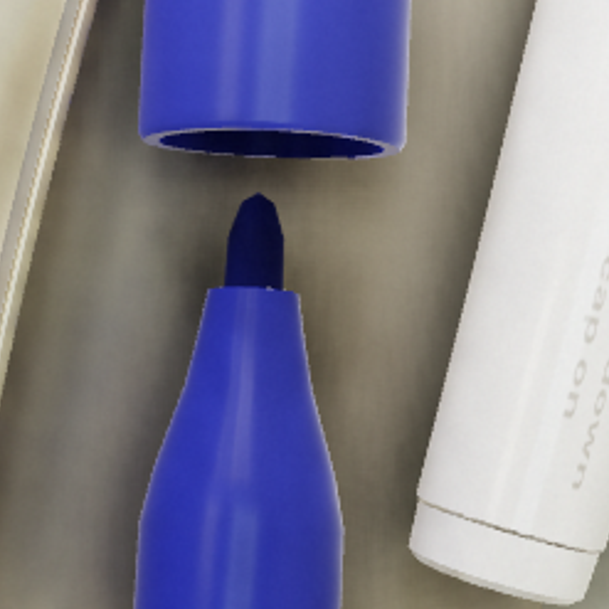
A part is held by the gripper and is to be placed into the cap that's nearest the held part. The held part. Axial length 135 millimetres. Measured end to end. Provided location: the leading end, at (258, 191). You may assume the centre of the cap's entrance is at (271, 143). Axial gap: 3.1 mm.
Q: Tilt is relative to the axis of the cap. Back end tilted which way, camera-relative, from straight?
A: Toward the camera.
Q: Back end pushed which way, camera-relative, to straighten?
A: Away from the camera.
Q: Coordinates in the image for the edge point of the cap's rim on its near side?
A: (272, 130)
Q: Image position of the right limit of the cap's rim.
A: (384, 150)
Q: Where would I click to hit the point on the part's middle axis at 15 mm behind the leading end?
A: (248, 394)
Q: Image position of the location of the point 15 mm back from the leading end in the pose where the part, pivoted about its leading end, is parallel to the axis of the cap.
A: (250, 393)
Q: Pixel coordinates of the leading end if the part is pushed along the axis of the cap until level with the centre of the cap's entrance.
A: (260, 150)
